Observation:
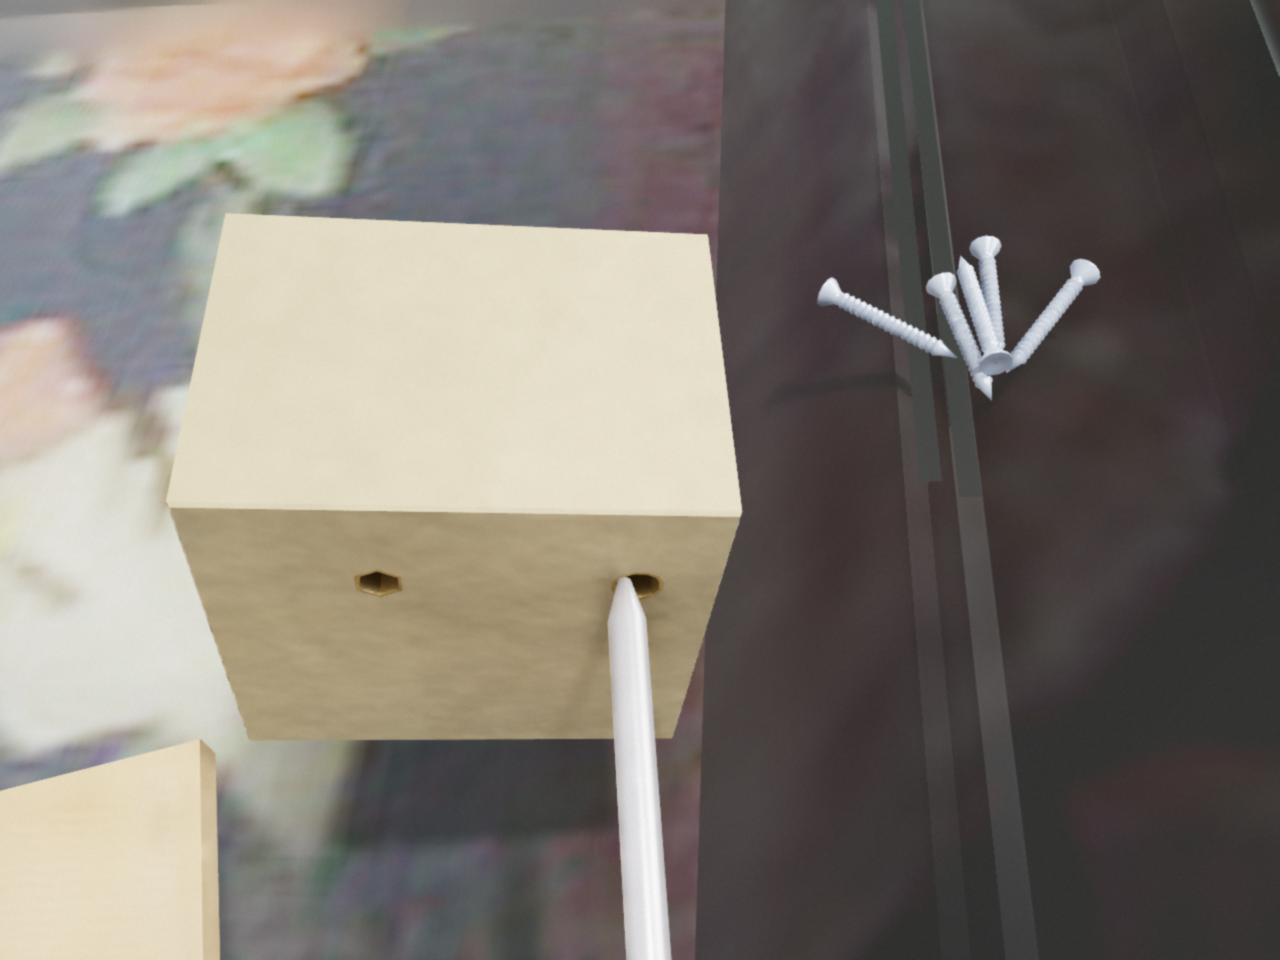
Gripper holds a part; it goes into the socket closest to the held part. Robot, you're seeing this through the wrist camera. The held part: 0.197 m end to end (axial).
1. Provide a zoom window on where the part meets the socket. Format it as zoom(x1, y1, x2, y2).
zoom(460, 450, 800, 790)
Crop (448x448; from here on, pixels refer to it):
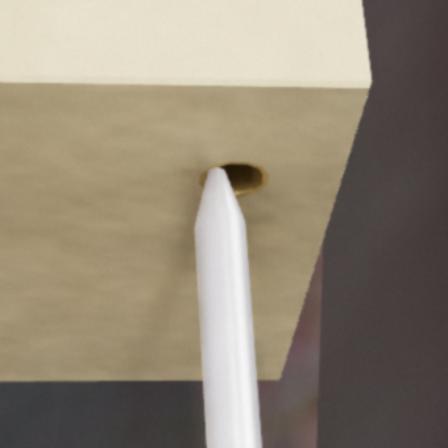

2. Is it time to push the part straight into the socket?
No. Swing the part's tail end 4° to the near side, pivoting on its leading end. Shift the part 2 mm right and 3 mm to the far side. Then guide it straight in.
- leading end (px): (216, 171)
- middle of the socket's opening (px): (234, 179)
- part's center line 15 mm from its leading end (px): (224, 308)
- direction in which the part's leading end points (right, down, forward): [-0.06, -0.85, 0.53]
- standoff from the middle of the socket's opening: 1 mm
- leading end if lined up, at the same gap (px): (234, 186)
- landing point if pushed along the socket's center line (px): (216, 164)
